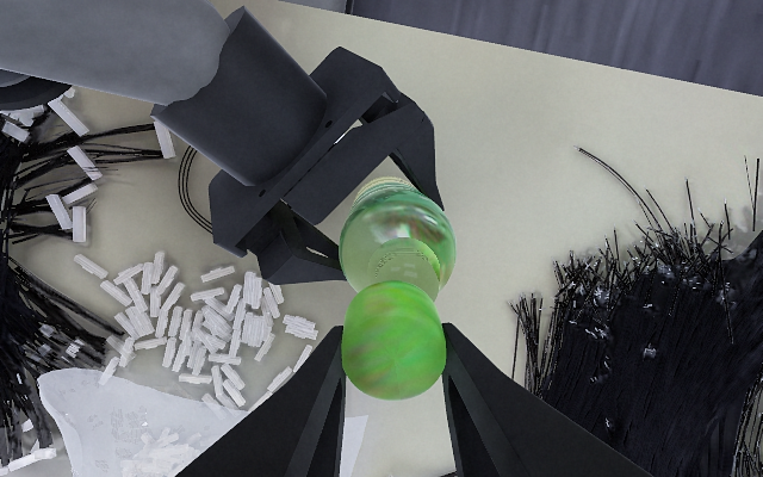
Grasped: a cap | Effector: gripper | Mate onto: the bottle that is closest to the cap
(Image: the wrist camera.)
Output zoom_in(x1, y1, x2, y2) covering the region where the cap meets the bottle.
zoom_in(290, 210, 480, 400)
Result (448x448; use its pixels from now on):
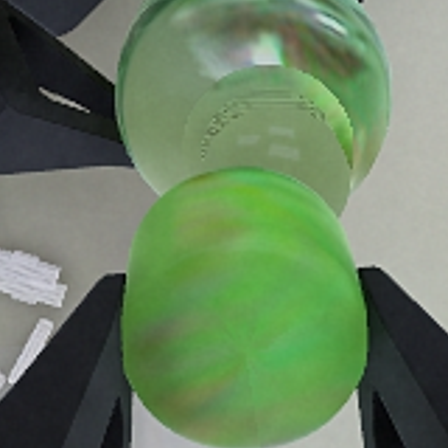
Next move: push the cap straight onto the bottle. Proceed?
Not yet. Swing the cap's rear end 6 degrees towards the camera, pivoting on its leading end. Shift the cap 7.1 mm right and 2.5 mm towards the camera. Then guide it straight on.
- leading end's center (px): (239, 265)
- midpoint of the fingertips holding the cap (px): (242, 307)
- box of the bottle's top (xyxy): [200, 109, 350, 253]
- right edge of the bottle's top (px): (351, 171)
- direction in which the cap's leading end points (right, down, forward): [-0.01, -0.31, 0.95]
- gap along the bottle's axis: 24.4 mm
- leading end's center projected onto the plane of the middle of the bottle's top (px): (234, 203)
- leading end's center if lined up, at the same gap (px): (289, 240)
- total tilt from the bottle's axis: 6 degrees
